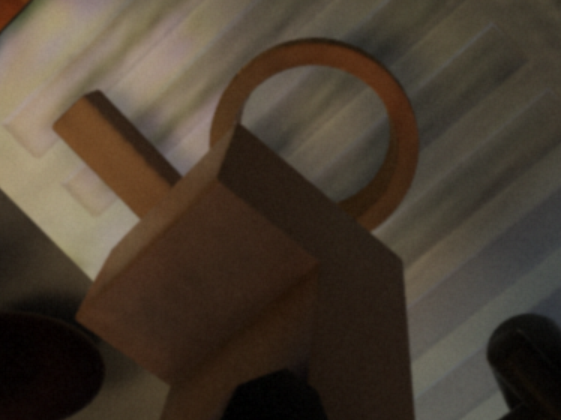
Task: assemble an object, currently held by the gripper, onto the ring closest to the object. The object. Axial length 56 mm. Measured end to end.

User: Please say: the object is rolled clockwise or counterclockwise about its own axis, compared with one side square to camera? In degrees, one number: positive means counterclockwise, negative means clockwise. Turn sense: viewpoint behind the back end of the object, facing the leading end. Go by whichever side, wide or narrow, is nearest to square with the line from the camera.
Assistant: -30

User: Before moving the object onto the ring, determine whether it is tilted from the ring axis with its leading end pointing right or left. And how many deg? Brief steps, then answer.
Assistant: Leading end at [254, 253]
20 mm back along its center line: [229, 358]
If it were straight, that would be at [236, 319]
The difference has a component of 8.9 px left
At about 8.96 px/mm, that's 8.9 / 8.96 = 1.0 mm
Its back end leans asin(1.0 / 20) = 3° that way, so its leading end points right
Final answer: right, 3 degrees

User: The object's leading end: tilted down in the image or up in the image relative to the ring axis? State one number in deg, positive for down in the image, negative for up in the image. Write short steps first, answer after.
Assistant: Leading end at [254, 253]
20 mm back along its center line: [229, 358]
If it were straight, that would be at [236, 319]
The difference has a component of 42.9 px down in the image
At about 8.29 px/mm, that's 42.9 / 8.29 = 5.2 mm
Its back end leans asin(5.2 / 20) = 15° that way, so its leading end points up in the image
Final answer: -15

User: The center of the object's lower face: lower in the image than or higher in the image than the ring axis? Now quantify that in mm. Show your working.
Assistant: Leading end at [254, 253], ring at [313, 148]
Gap along the axis ≈ 38.4 mm
Pushed straight on, it lands at [274, 181]
Its miss has a component of 33.4 px down in the image
Scale that way ≈ 5.11 px/mm
Offset = 33.4 / 5.11 = 6.5 mm
Final answer: lower, 6.5 mm

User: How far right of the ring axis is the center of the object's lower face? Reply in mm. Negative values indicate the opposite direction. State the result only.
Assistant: -7.4

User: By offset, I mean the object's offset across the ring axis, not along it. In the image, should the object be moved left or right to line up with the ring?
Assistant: Right
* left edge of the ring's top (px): [207, 147]
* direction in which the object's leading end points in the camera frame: [0.10, -0.45, 0.89]
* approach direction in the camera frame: [0.05, -0.20, 0.98]
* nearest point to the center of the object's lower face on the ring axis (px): [308, 208]
